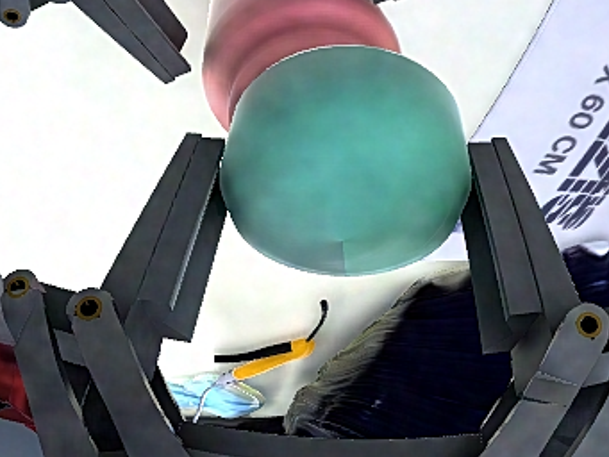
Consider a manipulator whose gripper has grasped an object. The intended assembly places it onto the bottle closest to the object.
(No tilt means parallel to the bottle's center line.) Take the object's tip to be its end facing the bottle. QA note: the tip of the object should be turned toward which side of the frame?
Left
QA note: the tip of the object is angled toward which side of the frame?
Right
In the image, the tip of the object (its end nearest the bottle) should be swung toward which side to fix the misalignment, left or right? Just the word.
left
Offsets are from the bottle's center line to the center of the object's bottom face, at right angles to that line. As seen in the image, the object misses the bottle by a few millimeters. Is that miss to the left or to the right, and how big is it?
To the right, 9 mm
